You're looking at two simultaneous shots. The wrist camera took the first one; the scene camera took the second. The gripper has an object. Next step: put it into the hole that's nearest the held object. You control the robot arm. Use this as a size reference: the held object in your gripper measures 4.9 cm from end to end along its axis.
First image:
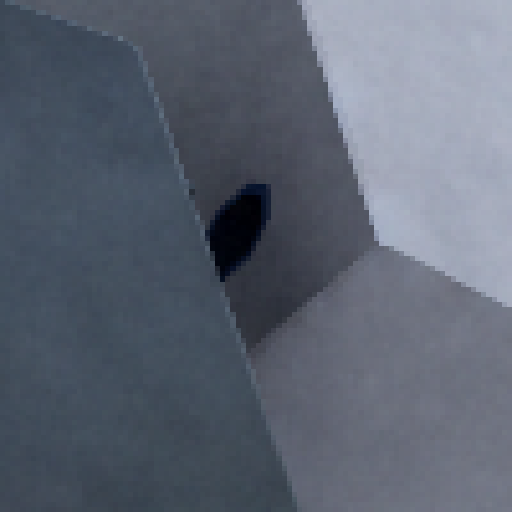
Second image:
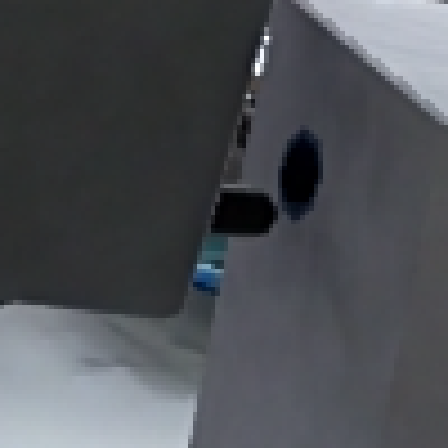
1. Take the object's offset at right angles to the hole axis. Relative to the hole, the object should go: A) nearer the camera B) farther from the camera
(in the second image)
B
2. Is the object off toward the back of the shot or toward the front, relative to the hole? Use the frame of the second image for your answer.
Toward the front
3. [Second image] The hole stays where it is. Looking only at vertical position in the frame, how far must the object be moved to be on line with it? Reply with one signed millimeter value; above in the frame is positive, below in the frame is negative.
+2.4 mm
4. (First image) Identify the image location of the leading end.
[195, 218]
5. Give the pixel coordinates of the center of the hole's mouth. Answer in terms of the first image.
[233, 233]
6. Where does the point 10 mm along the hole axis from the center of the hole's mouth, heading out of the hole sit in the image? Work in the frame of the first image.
[111, 175]
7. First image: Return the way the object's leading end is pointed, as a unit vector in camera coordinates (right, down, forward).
[0.83, 0.30, 0.47]
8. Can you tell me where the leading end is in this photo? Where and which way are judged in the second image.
[280, 214]
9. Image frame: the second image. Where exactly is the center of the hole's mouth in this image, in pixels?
[299, 174]
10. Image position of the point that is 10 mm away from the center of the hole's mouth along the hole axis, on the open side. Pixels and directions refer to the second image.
[134, 157]
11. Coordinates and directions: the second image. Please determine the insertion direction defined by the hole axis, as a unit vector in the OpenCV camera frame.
[0.96, 0.10, 0.27]
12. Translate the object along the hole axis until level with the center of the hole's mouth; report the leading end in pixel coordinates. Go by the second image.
[301, 216]
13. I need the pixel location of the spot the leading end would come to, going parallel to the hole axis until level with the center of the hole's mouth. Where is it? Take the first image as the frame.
[210, 225]
